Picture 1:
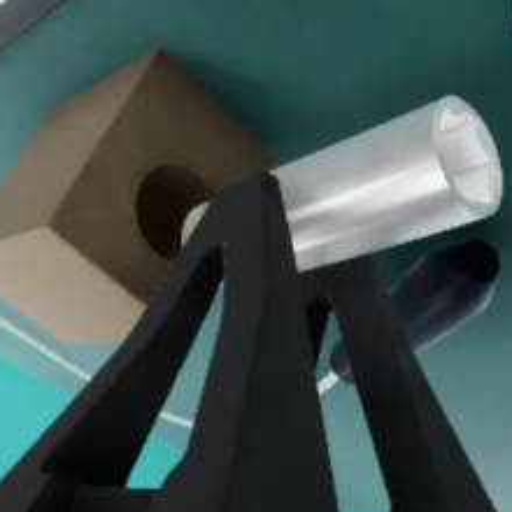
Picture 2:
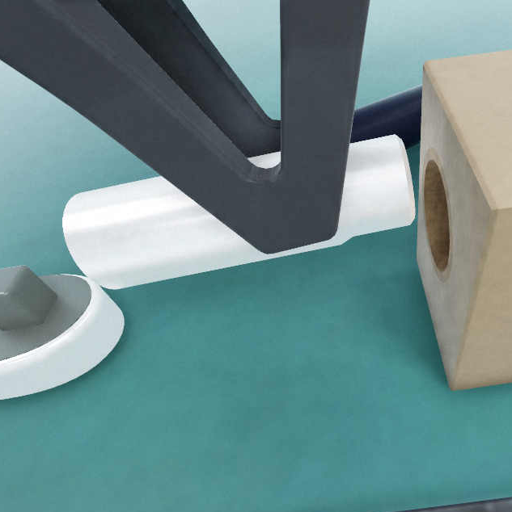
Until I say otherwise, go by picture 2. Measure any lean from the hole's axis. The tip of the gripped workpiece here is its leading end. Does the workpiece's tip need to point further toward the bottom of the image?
Yes
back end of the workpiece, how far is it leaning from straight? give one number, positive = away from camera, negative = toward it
+2°
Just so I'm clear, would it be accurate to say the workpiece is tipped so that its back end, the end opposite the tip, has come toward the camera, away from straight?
No
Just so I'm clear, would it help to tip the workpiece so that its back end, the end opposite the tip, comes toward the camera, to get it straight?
Yes
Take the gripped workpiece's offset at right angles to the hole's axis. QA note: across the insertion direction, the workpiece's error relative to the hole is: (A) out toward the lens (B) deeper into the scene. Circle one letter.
B
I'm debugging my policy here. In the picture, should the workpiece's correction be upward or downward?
Downward
